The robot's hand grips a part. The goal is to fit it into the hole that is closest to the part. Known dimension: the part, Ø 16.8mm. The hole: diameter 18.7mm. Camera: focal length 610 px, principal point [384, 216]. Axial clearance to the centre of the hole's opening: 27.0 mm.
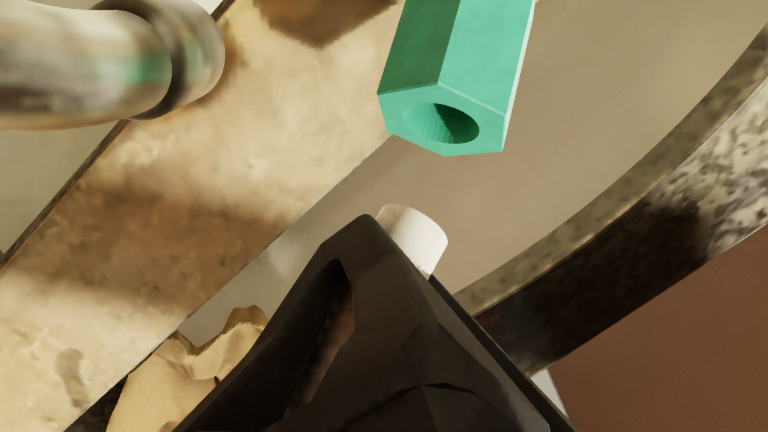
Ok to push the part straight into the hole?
No. Swing the part's back end 14 degrees right and 6 degrees away from the camera, pivoting on its leading end. Then push it straight in.
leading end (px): [414, 227]
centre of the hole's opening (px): [441, 124]
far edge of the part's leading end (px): [409, 241]
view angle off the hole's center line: 62 degrees
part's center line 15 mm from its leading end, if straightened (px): [397, 290]
